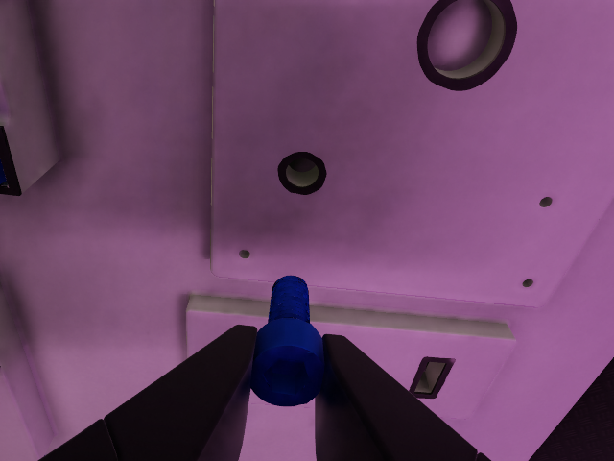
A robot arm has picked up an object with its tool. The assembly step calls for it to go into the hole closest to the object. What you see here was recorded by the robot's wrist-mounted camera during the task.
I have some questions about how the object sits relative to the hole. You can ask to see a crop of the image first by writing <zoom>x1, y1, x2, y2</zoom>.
<zoom>160, 121, 500, 461</zoom>
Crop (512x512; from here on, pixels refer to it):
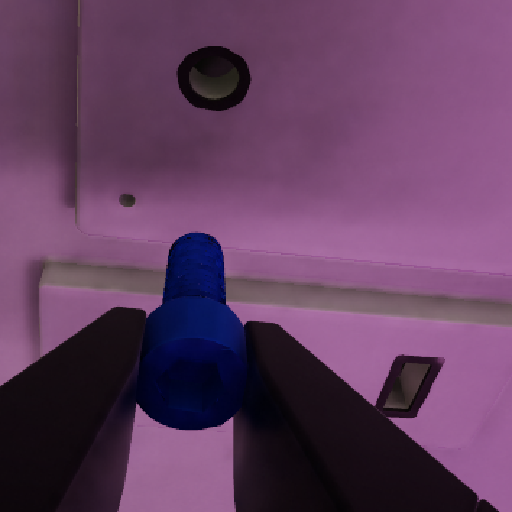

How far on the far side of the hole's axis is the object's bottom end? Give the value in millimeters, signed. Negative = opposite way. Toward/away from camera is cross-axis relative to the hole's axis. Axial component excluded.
14

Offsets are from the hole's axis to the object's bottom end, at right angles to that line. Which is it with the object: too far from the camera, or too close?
Too far from the camera, 14 mm.

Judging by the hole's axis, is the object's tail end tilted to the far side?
no

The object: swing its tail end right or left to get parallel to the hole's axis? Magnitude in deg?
left, 1°

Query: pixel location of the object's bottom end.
(195,256)

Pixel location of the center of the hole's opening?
(214,79)

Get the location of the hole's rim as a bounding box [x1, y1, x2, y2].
[189, 56, 239, 101]

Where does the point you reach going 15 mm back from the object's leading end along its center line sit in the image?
(196,315)

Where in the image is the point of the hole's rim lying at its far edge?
(213,101)

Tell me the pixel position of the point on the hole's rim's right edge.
(239,80)

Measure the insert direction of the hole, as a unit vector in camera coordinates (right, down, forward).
[-0.01, -0.56, 0.83]

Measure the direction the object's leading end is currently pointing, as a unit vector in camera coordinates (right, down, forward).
[-0.04, -0.37, 0.93]

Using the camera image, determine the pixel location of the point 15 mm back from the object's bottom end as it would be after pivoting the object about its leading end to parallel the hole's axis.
(193,334)

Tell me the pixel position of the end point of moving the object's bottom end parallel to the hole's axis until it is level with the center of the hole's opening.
(199,148)
